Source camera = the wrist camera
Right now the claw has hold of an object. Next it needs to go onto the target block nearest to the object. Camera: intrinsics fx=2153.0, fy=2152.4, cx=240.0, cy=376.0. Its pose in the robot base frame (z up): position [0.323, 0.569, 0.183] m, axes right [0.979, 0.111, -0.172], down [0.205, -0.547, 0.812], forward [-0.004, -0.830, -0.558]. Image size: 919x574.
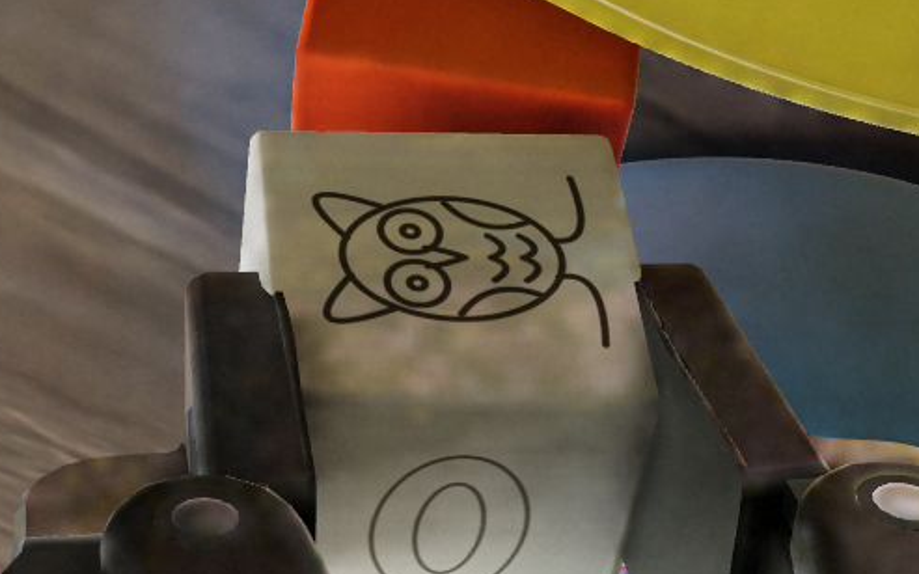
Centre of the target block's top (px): [446, 189]
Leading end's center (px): [410, 256]
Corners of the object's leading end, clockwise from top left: [249, 124], [611, 129], [551, 372], [230, 370]
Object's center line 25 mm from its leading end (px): [442, 482]
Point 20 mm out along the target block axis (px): [418, 372]
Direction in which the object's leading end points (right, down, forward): [-0.05, -0.75, 0.66]

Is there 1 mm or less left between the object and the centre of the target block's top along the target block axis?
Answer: No
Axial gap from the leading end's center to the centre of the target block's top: 8.0 mm
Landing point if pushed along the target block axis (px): [422, 185]
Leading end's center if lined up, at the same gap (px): [435, 260]

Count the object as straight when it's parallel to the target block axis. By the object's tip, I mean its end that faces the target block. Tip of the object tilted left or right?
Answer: Left

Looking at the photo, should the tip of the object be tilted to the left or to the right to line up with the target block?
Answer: To the right.

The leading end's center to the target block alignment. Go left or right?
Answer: Right

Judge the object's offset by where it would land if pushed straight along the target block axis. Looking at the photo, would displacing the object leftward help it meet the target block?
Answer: No

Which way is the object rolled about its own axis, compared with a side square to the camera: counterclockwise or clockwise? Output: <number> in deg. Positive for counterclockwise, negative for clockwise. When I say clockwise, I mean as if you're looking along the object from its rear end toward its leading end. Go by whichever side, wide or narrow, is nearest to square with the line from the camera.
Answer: -12

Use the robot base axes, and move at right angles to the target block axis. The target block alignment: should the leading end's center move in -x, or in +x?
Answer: +x

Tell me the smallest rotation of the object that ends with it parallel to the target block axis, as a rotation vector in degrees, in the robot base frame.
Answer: [8, -12, 0]

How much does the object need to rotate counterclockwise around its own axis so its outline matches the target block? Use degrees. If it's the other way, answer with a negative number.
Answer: 1

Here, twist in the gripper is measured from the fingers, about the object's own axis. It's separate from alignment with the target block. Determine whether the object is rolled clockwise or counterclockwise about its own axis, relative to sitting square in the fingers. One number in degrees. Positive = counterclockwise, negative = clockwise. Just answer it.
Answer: -1

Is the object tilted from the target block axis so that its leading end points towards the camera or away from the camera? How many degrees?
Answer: Away, 8°

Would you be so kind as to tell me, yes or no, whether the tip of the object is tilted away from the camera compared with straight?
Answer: Yes

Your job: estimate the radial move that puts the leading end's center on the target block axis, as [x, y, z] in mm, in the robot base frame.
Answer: [2.2, 0.2, 0.0]

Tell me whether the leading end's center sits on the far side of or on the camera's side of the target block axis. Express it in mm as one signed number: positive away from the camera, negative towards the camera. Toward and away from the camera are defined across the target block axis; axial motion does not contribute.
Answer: 0.0

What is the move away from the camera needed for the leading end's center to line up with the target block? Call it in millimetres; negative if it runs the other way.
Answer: 0.0

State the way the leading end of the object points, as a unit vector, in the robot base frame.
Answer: [-0.20, -0.15, -0.97]
